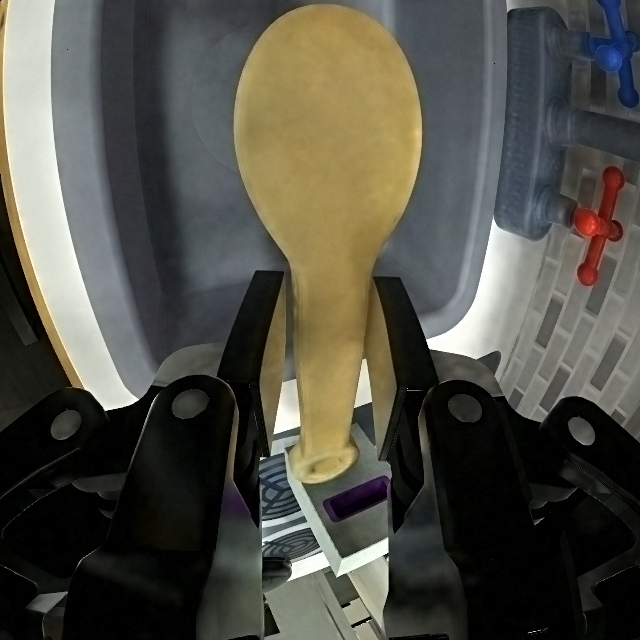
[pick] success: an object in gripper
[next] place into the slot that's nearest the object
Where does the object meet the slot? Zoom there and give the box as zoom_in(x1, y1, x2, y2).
zoom_in(170, 260, 550, 640)
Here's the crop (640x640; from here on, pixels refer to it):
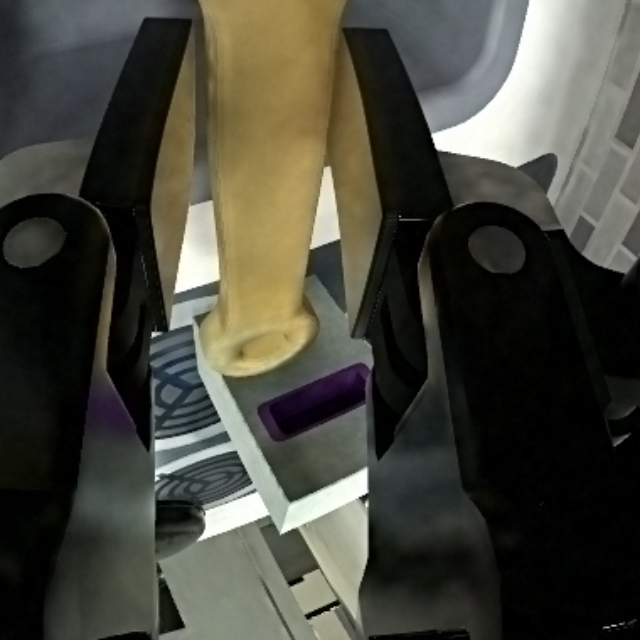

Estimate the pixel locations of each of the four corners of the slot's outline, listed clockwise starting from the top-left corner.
(266, 405), (355, 366), (375, 394), (283, 436)

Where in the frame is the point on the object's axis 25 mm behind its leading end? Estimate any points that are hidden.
(260, 310)

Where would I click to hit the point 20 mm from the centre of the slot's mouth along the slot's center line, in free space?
(329, 368)

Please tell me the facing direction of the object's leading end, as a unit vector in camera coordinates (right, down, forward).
[-0.01, 0.83, 0.56]

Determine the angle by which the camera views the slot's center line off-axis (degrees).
27

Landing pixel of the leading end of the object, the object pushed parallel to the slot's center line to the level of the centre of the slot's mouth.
(256, 396)

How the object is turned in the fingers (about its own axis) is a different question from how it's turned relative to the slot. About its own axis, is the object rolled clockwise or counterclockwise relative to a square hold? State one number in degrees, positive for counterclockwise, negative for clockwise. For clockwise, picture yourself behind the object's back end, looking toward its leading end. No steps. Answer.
18

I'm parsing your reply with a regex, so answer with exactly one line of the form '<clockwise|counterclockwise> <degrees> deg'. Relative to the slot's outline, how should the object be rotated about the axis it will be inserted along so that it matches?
counterclockwise 7 deg

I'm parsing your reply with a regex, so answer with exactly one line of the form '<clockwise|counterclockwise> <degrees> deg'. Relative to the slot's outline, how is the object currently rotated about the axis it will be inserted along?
clockwise 7 deg

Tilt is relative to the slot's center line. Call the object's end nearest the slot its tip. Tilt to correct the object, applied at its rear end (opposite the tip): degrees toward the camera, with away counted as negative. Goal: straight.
-2°

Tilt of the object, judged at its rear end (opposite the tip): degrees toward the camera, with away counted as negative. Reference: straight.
2°

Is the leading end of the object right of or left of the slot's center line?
Left

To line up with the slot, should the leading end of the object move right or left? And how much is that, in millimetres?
19 mm right
